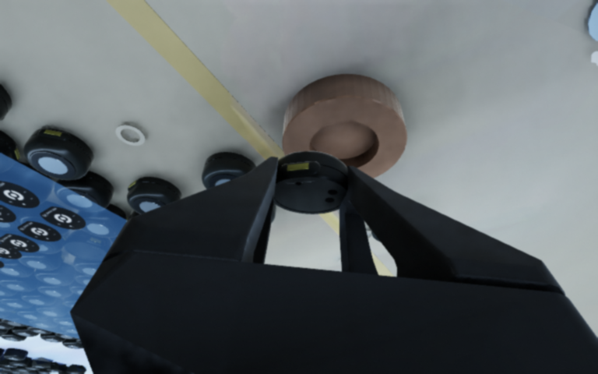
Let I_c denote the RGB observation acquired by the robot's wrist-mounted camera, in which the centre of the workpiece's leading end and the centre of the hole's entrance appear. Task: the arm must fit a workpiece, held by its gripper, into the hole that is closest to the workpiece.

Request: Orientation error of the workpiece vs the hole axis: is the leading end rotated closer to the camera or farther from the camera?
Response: closer
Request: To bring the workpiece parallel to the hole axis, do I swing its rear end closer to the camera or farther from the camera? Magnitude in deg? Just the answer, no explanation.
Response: closer, 9°
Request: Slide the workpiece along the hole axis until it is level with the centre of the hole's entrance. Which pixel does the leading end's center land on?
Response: (311, 121)
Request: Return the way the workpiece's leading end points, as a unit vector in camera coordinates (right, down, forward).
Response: [0.06, -0.87, 0.48]
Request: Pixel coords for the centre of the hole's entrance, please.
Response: (343, 147)
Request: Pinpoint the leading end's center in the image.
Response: (310, 167)
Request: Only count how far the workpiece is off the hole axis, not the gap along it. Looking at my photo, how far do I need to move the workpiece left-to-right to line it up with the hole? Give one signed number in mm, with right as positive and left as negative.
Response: +13.8 mm
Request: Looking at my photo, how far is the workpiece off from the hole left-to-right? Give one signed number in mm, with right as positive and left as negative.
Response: -13.8 mm
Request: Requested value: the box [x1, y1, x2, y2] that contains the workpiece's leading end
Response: [275, 147, 345, 184]
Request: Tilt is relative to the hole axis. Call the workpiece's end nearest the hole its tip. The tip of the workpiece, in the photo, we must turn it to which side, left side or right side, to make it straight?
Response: left
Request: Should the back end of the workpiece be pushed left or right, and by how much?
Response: Right, 2°
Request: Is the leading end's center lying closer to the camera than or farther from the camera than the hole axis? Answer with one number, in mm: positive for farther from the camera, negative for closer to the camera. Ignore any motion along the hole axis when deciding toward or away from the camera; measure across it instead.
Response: -15.9
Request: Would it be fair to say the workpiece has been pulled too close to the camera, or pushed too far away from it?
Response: pulled
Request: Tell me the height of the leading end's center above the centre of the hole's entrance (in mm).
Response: 25.7 mm
